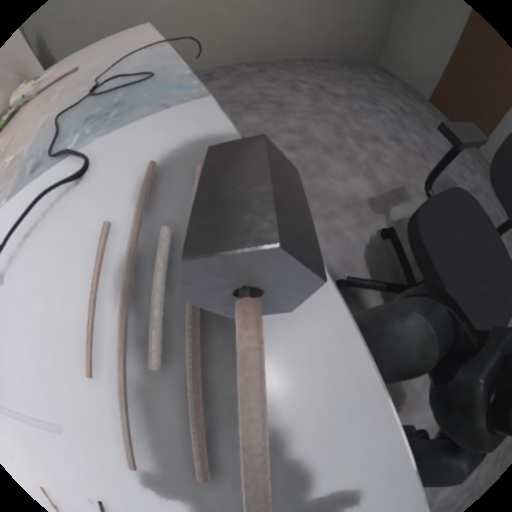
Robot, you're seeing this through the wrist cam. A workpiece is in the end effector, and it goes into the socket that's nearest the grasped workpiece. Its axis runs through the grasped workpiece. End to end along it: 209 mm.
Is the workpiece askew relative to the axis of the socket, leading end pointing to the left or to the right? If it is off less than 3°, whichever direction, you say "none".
none
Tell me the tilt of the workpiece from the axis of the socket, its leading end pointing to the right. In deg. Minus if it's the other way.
-1
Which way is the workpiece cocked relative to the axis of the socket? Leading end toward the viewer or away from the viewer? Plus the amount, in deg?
toward, 6°
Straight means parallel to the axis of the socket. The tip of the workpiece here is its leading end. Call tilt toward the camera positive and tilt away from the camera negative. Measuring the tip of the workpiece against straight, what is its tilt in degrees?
+6°
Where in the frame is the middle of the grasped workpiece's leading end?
(247, 301)
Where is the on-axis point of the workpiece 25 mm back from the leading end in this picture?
(251, 394)
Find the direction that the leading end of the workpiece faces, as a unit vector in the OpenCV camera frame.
[-0.04, -0.87, 0.49]
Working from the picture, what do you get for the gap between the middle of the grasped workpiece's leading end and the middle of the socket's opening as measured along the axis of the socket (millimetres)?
2.2 mm
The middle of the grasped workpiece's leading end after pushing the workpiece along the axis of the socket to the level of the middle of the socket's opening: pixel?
(247, 293)
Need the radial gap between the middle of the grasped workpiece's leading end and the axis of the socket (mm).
0.6 mm
